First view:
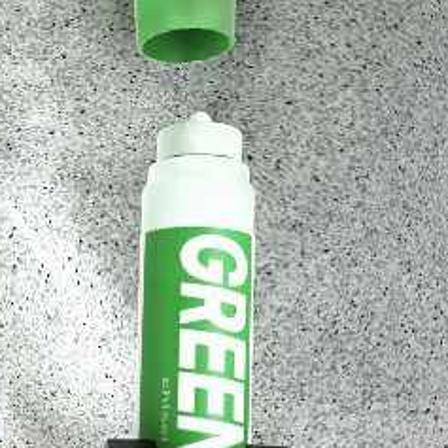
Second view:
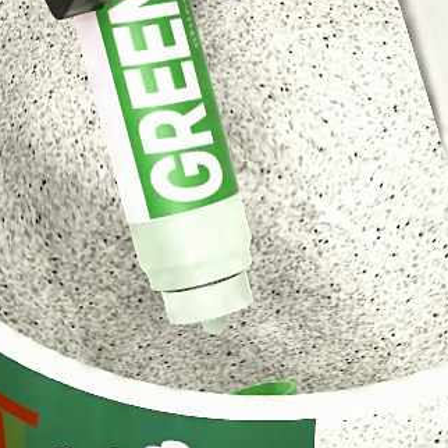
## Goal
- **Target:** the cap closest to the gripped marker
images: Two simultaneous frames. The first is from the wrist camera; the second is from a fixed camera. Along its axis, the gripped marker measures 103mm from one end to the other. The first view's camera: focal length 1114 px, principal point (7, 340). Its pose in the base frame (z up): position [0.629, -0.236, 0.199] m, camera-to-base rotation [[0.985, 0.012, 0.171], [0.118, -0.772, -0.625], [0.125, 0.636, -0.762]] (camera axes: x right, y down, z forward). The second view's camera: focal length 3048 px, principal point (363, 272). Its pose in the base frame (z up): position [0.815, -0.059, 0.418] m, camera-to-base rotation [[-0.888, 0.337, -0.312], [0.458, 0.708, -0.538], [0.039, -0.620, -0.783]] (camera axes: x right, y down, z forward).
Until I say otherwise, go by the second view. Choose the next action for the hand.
Swing the gripped marker's tail end 3° left, pivoting on its leading end. Move the gripped marker 1.5 mm right and 1.2 mm away from the camera. Then push it straight in.
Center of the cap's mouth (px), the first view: (185, 45)
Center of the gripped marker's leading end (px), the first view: (199, 112)
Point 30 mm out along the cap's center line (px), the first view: (191, 224)
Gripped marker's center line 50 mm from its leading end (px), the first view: (192, 419)
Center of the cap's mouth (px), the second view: (247, 398)
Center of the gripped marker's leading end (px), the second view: (217, 334)
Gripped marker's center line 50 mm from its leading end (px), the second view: (135, 21)
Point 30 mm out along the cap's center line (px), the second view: (190, 218)
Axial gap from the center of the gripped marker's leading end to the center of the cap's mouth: 11.6 mm
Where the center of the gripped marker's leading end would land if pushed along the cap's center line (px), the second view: (239, 403)
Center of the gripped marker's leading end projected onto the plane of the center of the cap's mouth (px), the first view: (197, 44)
